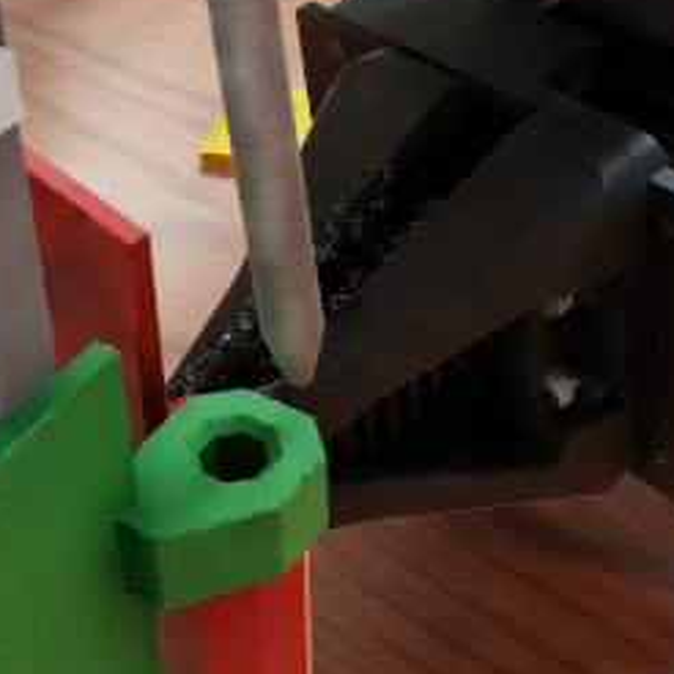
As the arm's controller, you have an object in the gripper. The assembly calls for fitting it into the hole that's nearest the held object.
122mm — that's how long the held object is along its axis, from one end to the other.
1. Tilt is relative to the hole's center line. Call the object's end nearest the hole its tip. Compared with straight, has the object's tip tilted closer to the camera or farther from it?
Closer to the camera.
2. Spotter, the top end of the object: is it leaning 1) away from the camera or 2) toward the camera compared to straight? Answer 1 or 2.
1
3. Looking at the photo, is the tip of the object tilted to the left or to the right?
To the right.
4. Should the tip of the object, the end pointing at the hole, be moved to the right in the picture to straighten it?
No
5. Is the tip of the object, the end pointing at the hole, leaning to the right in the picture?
Yes
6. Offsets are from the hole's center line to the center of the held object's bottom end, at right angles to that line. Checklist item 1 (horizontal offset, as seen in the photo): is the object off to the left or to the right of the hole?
Right
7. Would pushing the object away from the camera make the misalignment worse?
Yes
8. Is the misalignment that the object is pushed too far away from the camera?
Yes
